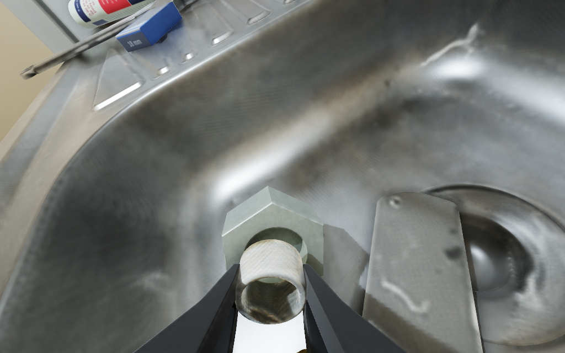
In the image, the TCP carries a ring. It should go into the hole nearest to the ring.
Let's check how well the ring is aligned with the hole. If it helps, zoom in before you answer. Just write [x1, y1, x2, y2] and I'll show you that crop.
[200, 170, 340, 310]
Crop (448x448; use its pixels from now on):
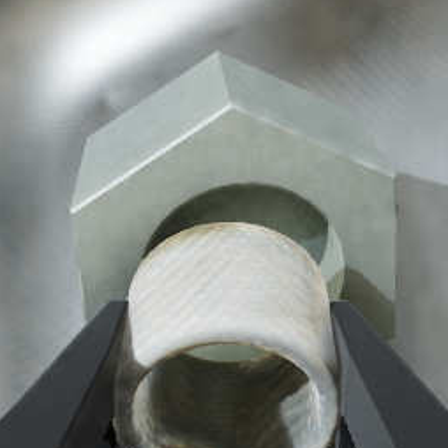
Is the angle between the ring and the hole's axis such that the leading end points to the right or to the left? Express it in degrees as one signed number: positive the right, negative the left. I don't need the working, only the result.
7
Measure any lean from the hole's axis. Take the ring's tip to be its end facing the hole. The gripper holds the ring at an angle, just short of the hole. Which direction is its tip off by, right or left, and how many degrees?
Right, 7 degrees
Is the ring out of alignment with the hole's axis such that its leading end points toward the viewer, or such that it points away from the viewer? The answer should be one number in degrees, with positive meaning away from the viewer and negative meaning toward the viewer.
-9
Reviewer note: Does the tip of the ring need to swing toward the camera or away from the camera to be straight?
The tip needs to swing 9° away from the camera.
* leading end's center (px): (228, 300)
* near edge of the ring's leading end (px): (212, 220)
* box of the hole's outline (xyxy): [138, 182, 343, 367]
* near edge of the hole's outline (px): (227, 184)
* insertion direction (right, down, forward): [-0.13, -0.24, 0.96]
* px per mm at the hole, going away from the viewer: 5.7
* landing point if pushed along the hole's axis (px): (225, 281)
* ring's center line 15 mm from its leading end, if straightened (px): (238, 368)
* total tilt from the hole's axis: 11 degrees
